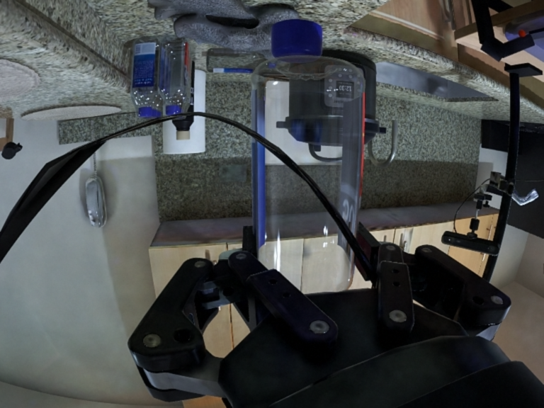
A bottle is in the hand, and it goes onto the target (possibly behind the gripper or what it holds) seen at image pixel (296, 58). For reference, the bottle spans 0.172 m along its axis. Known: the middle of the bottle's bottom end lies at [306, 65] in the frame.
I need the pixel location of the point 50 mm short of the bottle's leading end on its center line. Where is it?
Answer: [306, 150]

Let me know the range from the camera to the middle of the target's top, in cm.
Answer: 17.1 cm

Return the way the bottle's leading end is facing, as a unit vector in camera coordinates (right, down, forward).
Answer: [0.00, -0.97, -0.25]

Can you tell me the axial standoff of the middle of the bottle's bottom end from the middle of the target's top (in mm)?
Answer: 6.3 mm

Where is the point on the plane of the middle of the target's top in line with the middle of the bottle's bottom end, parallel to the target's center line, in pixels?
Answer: [306, 55]

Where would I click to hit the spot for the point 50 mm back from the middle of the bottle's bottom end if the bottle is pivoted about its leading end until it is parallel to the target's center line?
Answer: [305, 150]

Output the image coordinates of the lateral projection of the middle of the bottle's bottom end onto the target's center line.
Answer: [296, 68]

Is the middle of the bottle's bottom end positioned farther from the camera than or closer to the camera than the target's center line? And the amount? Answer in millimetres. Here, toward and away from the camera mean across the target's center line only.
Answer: Unclear from this view: probably between 12.0 mm closer and 2.0 mm closer. I'd look again from closer, or from another side.

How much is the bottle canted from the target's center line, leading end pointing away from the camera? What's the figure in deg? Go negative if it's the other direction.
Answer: 0

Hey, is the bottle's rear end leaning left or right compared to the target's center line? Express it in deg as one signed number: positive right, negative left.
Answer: 1

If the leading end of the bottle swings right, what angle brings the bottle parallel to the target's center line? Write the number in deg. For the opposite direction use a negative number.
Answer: 1

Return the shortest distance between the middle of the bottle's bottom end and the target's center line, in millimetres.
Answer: 8.2 mm
